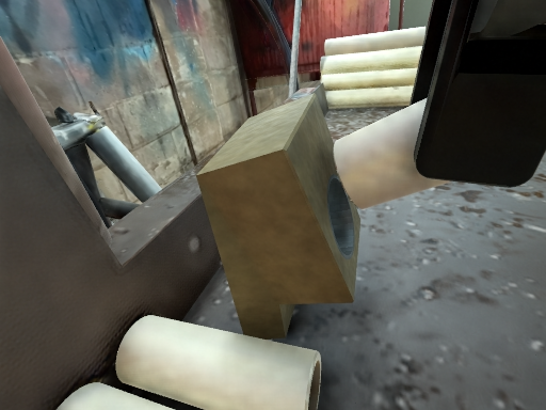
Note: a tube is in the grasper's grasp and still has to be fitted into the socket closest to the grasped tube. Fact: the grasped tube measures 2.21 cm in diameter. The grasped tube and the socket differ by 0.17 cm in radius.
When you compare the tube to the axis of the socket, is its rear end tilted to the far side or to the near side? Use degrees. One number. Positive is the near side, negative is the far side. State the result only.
5
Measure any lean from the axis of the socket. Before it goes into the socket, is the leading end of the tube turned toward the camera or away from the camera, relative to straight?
away
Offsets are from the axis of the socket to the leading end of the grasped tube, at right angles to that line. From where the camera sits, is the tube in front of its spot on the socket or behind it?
in front
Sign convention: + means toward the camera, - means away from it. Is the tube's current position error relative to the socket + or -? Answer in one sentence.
The error is +.
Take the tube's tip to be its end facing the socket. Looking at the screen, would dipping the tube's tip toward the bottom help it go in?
No
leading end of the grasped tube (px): [350, 174]
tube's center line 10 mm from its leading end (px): [382, 162]
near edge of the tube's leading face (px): [337, 175]
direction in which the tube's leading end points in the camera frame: [-0.79, 0.31, 0.53]
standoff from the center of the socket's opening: 6 mm
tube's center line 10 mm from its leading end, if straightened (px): [384, 166]
